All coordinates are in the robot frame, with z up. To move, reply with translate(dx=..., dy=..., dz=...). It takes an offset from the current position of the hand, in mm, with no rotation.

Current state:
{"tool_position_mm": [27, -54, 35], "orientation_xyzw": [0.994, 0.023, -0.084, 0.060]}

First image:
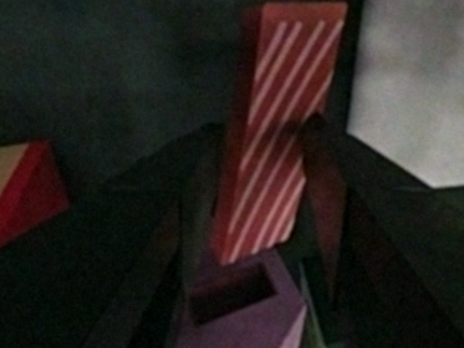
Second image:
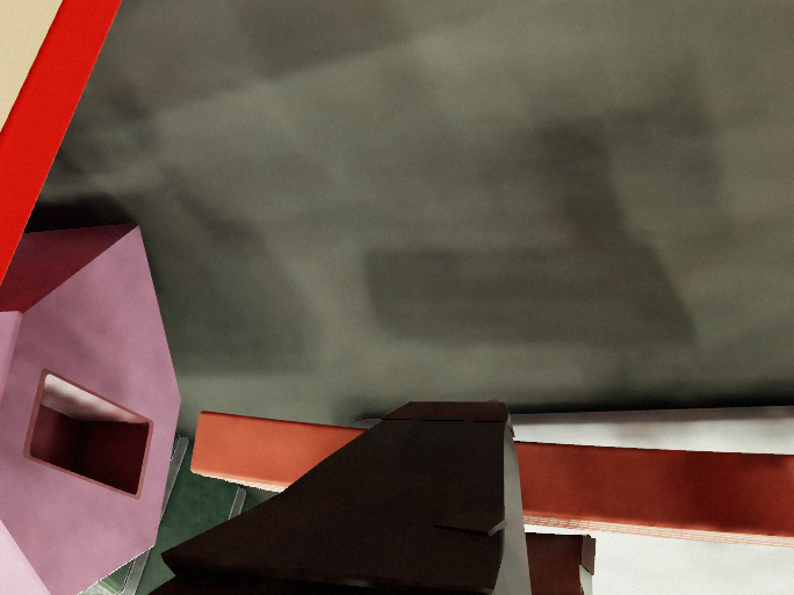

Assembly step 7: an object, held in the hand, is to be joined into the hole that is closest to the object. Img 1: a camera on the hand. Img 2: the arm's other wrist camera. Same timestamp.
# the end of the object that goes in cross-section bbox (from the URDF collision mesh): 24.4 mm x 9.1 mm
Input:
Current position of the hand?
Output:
[27, -54, 35]
